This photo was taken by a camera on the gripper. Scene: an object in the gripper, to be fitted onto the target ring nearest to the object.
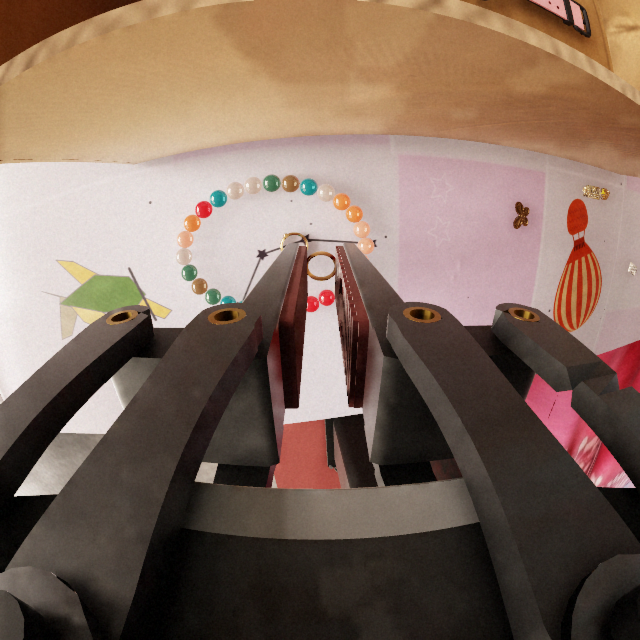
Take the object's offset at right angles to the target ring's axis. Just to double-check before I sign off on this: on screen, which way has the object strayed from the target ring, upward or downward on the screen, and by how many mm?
Downward, 3.8 mm
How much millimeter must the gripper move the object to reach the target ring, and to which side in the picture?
9.7 mm to the left
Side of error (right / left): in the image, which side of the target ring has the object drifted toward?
Right
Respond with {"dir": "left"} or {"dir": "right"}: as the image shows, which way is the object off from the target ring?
{"dir": "right"}
